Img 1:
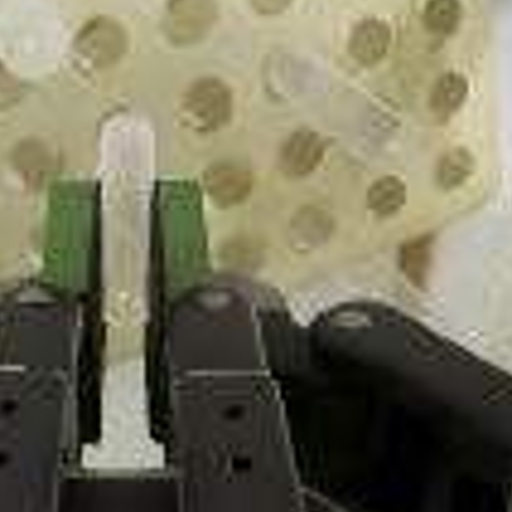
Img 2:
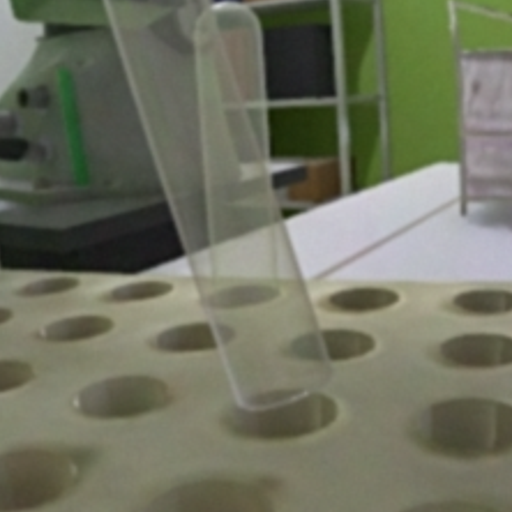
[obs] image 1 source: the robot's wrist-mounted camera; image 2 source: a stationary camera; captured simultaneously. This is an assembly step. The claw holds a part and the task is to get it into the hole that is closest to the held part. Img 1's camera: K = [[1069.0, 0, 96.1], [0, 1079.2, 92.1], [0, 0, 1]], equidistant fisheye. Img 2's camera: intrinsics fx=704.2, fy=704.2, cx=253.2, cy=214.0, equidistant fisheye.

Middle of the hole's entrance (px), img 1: (122, 132)
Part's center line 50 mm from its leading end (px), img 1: (125, 245)
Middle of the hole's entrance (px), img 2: (285, 411)
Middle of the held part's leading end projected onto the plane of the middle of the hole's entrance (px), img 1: (123, 132)
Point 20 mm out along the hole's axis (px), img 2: (275, 240)
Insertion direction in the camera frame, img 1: [-0.28, -0.33, 0.90]
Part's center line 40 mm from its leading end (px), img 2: (172, 52)
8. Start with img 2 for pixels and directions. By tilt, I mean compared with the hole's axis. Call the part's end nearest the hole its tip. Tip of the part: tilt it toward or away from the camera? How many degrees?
Away, 10°
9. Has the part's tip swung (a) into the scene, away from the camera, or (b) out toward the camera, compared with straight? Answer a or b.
b
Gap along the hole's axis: 2.7 mm
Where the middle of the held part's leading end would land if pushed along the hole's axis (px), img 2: (287, 412)
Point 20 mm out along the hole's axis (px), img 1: (151, 168)
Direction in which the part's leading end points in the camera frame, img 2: [0.32, 0.95, 0.00]
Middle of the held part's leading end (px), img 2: (286, 391)
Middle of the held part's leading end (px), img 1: (127, 136)
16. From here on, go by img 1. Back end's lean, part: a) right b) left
b
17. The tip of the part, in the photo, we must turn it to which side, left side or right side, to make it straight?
left
